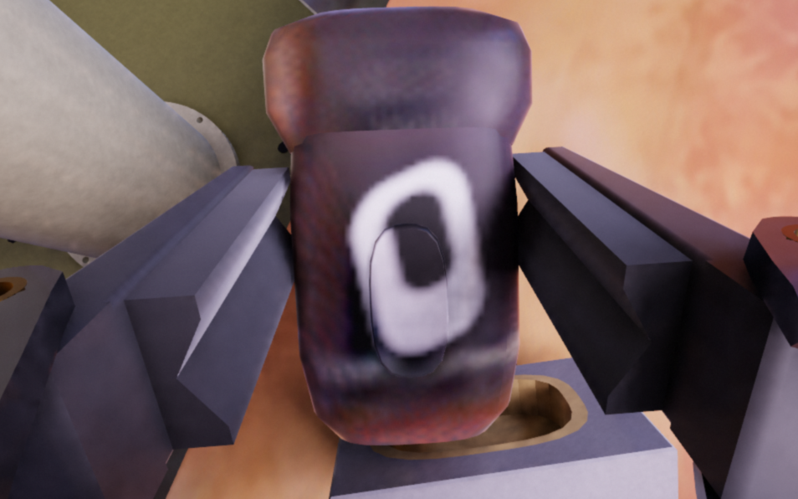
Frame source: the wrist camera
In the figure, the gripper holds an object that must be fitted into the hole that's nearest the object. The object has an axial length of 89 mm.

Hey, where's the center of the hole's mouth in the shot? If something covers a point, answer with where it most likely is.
(473, 412)
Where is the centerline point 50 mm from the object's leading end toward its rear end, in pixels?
(404, 210)
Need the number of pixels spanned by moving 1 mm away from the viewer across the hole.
2.5
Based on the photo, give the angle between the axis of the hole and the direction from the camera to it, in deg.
57°
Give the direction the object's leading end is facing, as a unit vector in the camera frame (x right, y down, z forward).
[0.04, 0.99, 0.10]
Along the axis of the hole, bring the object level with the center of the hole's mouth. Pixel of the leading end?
(414, 435)
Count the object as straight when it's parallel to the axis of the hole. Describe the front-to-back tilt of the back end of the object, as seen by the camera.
Leaning away from the camera
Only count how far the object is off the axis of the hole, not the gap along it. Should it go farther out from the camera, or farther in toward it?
Farther out from the camera, 6.1 mm.
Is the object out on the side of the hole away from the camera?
No
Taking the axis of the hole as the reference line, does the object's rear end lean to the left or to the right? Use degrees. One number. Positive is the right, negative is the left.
5
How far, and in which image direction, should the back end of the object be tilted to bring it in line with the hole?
5° to the left
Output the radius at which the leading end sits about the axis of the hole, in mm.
15.8 mm
